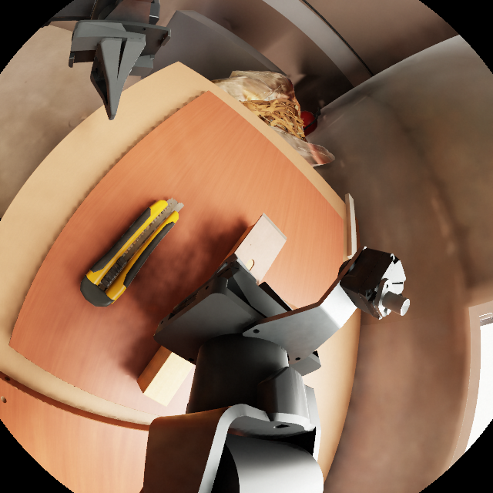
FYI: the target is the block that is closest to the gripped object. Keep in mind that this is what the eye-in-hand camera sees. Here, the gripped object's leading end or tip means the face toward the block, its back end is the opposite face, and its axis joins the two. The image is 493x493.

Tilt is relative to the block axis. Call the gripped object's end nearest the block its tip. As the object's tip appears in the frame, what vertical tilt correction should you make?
Tip tilted down

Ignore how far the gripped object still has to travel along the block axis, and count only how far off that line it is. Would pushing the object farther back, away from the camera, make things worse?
Yes

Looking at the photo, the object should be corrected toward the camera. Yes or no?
Yes

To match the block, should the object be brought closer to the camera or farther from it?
Closer

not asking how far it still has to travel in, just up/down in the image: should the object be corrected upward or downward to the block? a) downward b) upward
a

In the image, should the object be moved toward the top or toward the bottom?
Bottom

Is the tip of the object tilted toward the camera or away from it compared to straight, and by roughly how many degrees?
Away from the camera, 10°

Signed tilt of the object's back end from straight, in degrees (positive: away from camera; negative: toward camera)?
-10°

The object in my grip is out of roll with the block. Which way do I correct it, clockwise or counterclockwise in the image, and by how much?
Clockwise, by 4°.

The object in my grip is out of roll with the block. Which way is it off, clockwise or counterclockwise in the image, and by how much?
Counterclockwise, by 4°.

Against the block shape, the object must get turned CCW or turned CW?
CW
